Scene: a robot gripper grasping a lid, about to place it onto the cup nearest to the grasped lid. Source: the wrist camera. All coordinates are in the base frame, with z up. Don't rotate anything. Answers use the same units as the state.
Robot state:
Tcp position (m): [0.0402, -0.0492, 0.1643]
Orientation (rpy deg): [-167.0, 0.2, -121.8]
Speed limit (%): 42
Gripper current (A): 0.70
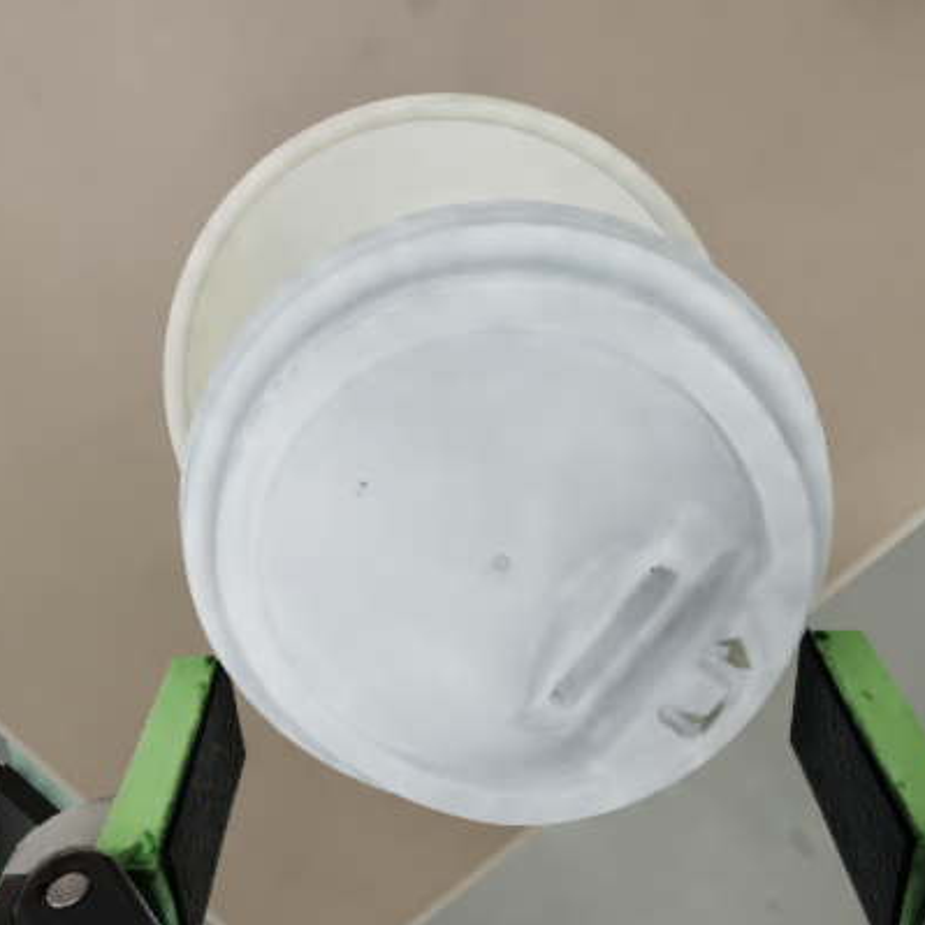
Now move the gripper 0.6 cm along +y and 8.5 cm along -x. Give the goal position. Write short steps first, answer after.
Now at [0.0402, -0.0492, 0.1643]
Move by [-0.0850, 0.0060, 0.0000]
x: 0.0402 - 0.0850 = -0.0448
y: -0.0492 + 0.0060 = -0.0432
z: 0.1643 + 0.0000 = 0.1643
Answer: [-0.0448, -0.0432, 0.1643]
